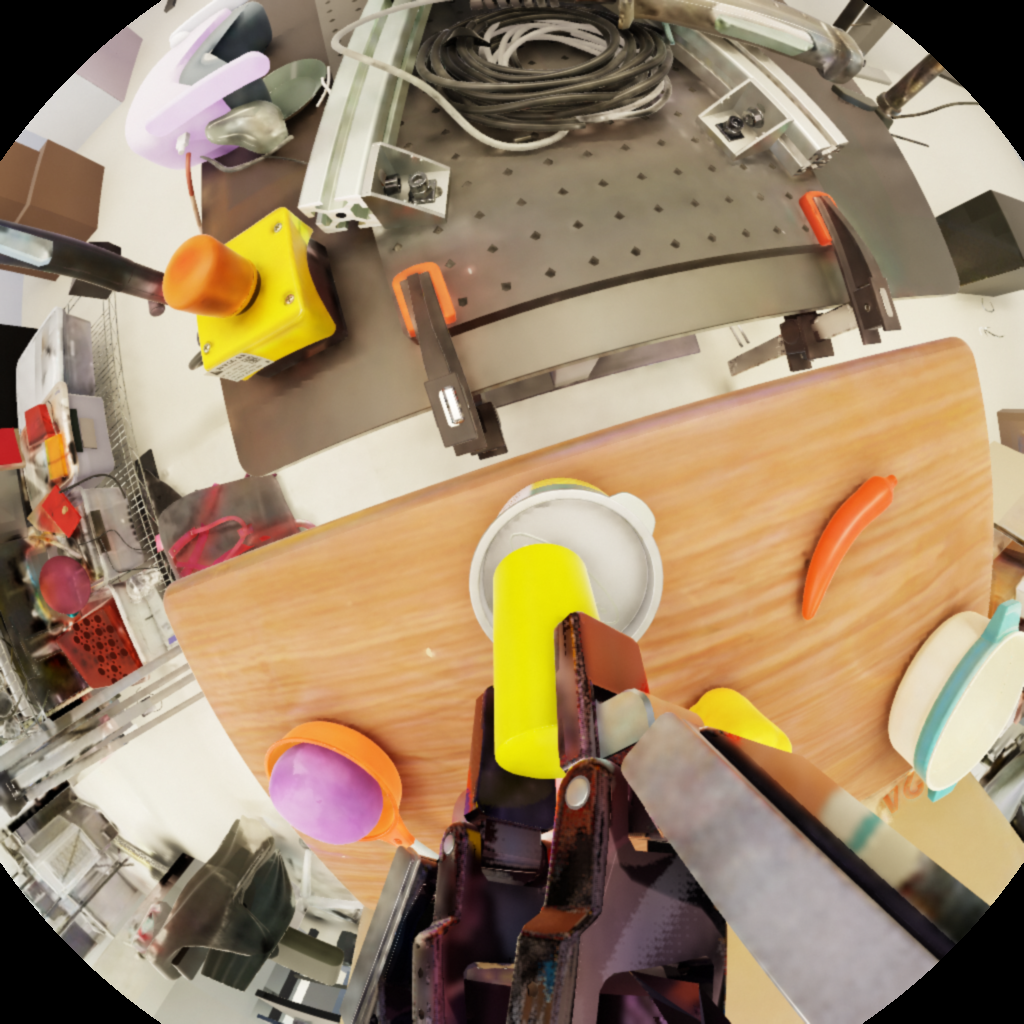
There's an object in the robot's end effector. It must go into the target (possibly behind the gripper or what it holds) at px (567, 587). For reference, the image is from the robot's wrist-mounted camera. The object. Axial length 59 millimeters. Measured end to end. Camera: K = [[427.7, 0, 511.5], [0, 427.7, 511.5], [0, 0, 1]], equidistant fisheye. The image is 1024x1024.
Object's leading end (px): (540, 580)
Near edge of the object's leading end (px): (537, 542)
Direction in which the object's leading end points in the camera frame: [-0.03, -0.54, 0.84]
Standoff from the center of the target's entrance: 7 mm
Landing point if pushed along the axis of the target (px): (540, 573)
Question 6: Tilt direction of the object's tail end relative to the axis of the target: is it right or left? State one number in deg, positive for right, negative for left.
3
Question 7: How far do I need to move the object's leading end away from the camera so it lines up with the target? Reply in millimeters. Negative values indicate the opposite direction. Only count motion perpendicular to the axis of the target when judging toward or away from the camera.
6
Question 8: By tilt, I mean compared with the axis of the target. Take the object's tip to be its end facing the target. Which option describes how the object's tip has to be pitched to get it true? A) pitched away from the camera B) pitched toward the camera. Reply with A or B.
A
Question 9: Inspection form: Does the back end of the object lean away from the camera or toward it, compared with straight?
The back end leans 24° away from the camera.
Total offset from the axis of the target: 10 mm
